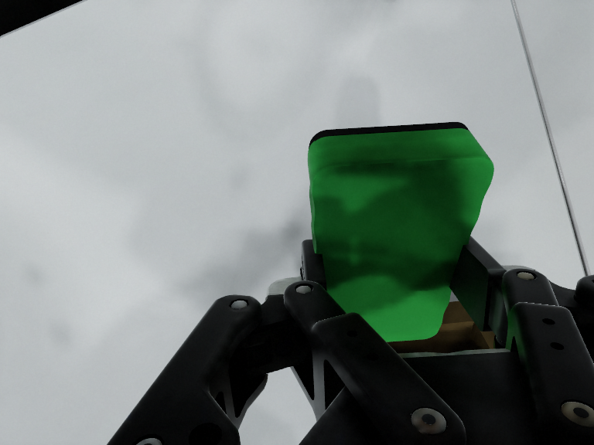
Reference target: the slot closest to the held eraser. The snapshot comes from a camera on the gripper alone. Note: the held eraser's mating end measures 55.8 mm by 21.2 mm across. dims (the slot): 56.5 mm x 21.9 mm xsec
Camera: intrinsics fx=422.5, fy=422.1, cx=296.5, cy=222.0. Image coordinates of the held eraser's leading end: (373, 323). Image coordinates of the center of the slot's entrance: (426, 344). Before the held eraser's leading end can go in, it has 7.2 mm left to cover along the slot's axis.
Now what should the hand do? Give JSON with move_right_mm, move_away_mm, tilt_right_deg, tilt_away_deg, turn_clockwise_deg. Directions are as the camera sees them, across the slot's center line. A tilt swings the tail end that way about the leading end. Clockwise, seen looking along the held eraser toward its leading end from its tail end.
{"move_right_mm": 25.2, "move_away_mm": -0.7, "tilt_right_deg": -3, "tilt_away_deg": 7, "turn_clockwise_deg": -2}
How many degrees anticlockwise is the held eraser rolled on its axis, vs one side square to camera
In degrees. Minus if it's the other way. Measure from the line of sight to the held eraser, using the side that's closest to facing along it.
16.4
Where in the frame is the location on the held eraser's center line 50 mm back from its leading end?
(382, 254)
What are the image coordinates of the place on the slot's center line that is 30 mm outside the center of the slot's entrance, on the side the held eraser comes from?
(433, 300)
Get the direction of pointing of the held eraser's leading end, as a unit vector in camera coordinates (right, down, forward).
[0.05, 0.72, 0.70]
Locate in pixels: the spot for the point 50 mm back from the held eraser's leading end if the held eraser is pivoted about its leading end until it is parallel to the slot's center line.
(378, 243)
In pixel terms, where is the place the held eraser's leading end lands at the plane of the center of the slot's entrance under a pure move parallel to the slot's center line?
(372, 333)
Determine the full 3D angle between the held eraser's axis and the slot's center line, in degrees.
7.7 degrees
